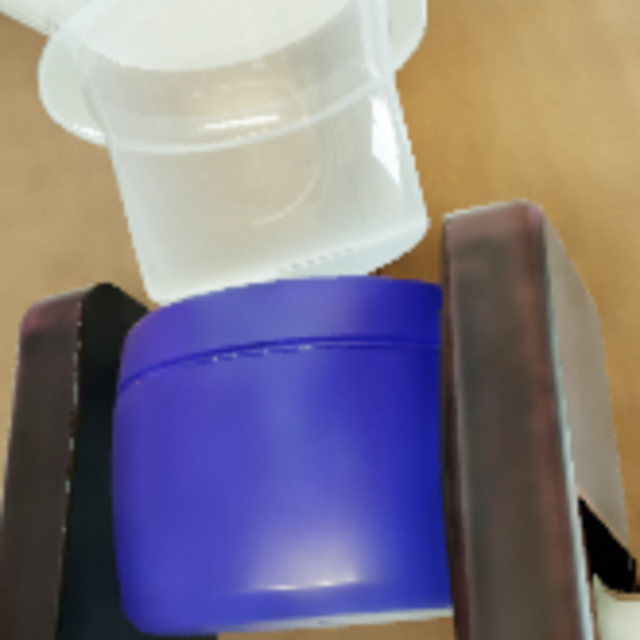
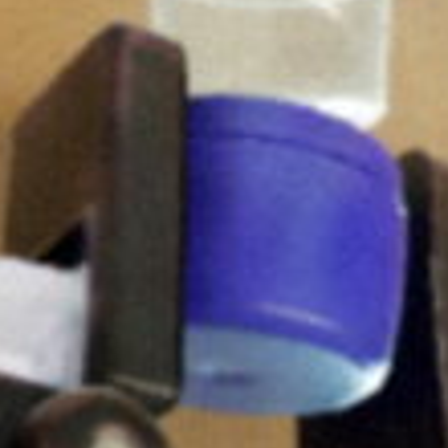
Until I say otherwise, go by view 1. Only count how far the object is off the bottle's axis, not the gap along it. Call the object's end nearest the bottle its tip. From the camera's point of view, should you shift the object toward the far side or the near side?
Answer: The near side
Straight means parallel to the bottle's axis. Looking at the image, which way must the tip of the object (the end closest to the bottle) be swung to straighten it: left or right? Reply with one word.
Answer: left
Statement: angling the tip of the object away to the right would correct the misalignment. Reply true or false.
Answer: false
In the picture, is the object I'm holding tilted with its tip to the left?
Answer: No
